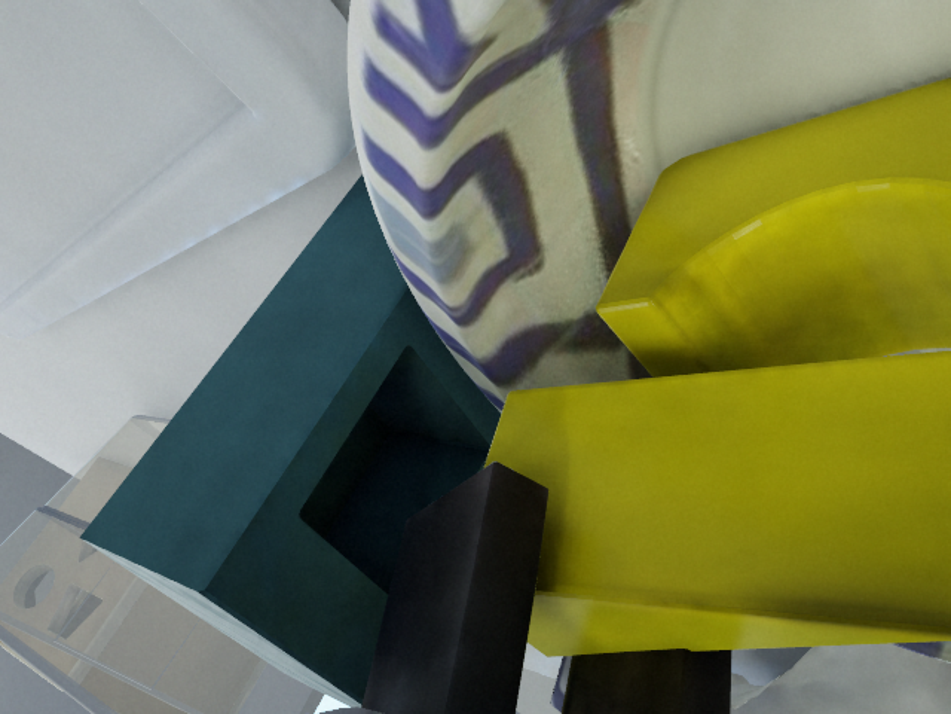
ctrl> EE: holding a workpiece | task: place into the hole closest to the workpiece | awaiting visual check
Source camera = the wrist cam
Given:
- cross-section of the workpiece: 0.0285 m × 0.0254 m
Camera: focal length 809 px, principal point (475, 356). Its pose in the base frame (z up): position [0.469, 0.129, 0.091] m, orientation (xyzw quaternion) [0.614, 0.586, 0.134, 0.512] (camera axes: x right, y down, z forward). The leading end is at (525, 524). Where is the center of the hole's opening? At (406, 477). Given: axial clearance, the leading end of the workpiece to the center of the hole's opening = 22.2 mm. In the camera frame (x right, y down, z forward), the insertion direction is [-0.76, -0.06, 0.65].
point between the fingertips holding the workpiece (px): (561, 551)
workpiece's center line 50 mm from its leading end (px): (930, 535)
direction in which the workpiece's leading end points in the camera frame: [-0.79, 0.10, 0.60]
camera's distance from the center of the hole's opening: 12.8 cm
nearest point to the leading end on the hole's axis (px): (519, 502)
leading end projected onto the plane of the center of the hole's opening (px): (412, 496)
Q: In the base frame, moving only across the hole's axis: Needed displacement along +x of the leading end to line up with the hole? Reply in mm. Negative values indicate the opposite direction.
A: -3.2
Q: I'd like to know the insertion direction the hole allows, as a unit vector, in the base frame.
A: [0.25, -0.97, 0.00]
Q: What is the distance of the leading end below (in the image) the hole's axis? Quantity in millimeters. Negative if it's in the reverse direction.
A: 2.7
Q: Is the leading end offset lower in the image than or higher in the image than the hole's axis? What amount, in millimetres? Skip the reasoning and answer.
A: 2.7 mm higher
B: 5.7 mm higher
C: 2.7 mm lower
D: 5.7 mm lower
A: C
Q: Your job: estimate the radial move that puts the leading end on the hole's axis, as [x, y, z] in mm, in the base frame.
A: [-3.2, -0.8, -1.6]
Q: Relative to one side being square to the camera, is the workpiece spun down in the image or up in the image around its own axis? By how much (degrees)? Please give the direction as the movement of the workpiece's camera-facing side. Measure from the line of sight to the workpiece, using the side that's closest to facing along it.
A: up, 26°
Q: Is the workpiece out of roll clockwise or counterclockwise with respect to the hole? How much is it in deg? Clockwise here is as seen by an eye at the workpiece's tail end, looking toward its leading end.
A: counterclockwise, 4°
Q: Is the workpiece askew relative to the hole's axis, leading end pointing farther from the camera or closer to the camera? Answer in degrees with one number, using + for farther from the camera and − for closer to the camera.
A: 0
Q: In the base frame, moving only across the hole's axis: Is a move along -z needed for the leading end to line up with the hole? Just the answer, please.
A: yes
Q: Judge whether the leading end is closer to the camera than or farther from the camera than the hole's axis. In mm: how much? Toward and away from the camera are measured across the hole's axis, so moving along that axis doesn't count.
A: farther, 2.5 mm
